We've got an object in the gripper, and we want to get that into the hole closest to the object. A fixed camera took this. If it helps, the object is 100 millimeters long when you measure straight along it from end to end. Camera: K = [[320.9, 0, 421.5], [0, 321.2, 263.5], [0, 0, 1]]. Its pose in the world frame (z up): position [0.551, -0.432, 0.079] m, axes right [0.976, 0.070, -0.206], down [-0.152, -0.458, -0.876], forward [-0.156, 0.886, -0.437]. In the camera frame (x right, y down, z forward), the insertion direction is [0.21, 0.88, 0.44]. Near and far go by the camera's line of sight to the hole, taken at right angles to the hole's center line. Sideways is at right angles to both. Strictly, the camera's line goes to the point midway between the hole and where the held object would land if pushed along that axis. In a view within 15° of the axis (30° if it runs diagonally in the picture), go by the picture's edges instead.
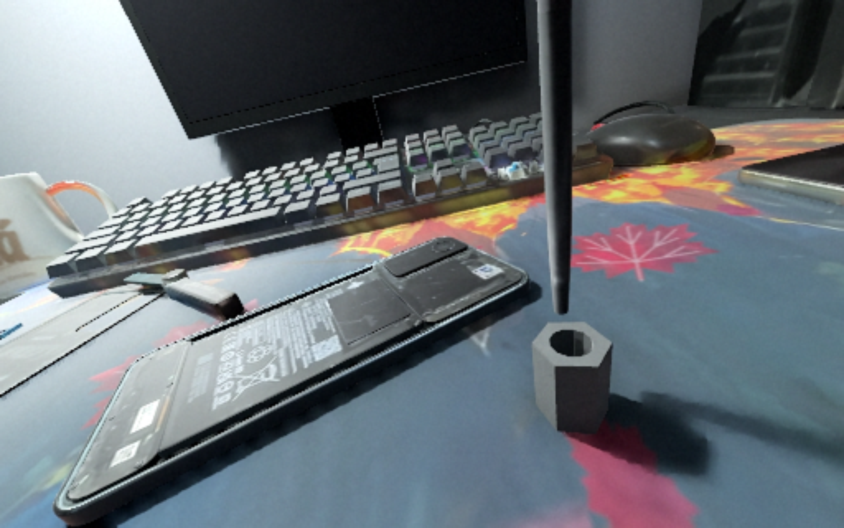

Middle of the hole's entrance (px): (570, 342)
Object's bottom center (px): (560, 310)
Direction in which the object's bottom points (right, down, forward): [0.21, 0.87, 0.44]
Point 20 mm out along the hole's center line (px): (570, 266)
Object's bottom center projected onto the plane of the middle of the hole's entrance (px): (560, 311)
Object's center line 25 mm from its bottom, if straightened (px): (559, 220)
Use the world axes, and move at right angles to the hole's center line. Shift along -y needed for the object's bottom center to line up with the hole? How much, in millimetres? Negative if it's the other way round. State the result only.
+12
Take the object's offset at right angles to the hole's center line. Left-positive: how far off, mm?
2 mm
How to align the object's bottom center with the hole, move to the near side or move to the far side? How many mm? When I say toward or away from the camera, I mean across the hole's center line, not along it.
11 mm to the near side
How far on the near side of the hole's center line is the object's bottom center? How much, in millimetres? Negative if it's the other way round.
-11
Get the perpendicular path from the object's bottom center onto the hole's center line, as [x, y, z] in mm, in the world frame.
[-1.3, -11.6, 0.0]
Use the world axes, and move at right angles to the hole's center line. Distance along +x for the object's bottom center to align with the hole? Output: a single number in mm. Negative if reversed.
-1
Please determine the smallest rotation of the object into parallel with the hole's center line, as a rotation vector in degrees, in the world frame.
[0, 0, 0]
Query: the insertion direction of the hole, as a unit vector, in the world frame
[0.00, 0.00, -1.00]
